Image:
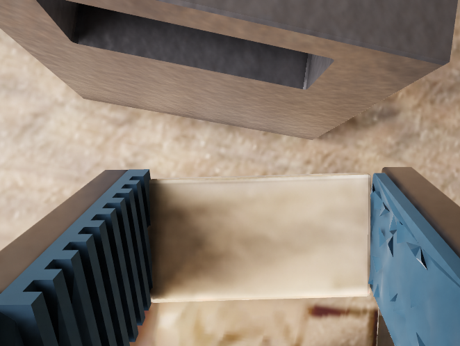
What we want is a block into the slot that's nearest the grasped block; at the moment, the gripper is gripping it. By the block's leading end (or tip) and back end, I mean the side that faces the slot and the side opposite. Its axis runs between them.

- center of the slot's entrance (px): (194,50)
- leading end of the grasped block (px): (258,175)
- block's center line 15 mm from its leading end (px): (261,245)
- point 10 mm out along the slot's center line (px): (185,106)
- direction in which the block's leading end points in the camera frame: [-0.03, -1.00, -0.08]
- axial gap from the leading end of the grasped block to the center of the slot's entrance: 1.9 cm
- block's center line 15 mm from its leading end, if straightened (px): (248,245)
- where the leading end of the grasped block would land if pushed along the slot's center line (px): (271,86)
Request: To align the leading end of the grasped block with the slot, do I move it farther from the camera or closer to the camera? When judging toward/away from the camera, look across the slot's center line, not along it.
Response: closer
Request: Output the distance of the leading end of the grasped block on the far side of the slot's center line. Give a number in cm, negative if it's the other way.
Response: 1.1
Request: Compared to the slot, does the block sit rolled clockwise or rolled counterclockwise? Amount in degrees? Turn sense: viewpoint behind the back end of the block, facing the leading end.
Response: 10° counterclockwise
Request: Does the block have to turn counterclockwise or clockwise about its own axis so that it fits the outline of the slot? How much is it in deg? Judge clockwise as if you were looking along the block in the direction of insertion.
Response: 10° clockwise
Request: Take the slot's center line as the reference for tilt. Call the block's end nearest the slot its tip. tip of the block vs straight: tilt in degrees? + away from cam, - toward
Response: -5°
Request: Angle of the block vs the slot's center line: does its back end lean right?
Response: yes
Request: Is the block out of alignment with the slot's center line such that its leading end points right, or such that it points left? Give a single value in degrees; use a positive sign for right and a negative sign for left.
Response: -11
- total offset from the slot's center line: 1.9 cm
